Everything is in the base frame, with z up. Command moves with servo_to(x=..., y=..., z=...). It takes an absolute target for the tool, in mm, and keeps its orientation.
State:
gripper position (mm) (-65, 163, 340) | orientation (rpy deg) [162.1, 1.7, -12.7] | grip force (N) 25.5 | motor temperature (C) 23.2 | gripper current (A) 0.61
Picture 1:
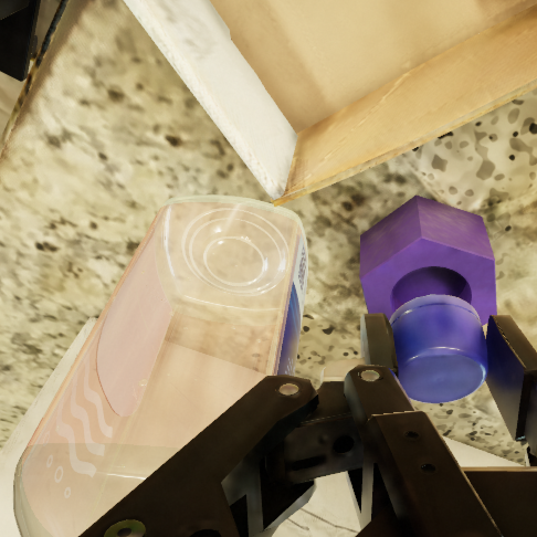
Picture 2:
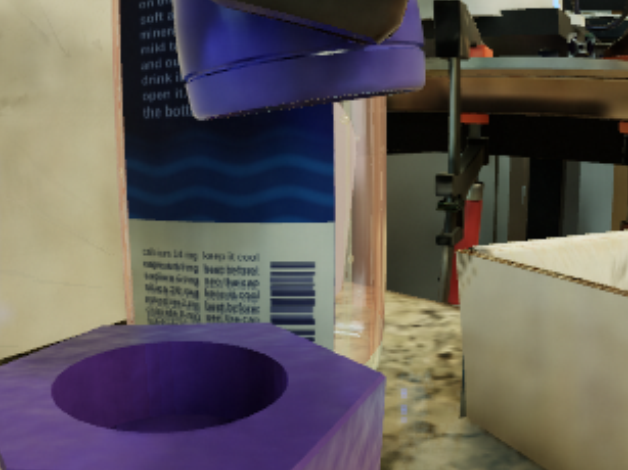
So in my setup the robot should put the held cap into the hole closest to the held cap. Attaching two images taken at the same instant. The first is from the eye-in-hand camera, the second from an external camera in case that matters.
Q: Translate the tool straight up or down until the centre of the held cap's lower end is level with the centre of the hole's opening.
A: servo_to(x=-65, y=163, z=304)
